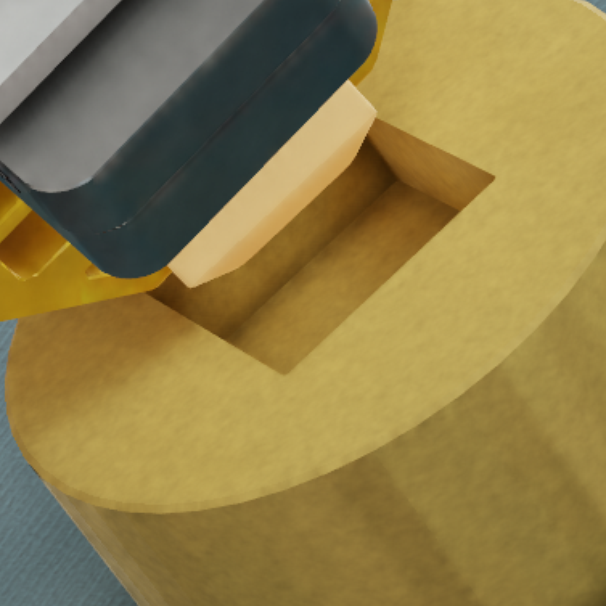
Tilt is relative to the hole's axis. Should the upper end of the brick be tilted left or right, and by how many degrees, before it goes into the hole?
Right, 7 degrees
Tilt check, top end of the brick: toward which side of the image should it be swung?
Right
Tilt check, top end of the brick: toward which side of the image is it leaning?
Left
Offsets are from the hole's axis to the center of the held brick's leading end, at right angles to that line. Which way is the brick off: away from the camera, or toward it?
away
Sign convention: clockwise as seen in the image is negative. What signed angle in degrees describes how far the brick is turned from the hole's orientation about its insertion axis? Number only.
-11
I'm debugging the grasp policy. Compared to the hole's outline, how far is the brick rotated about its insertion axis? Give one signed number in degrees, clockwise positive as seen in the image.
11°
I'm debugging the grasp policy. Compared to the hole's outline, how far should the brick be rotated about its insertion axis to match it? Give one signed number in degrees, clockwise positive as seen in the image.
-11°
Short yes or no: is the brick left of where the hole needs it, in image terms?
Yes
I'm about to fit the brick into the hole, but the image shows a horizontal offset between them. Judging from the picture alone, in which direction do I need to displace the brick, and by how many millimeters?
Right, 1.4 mm.
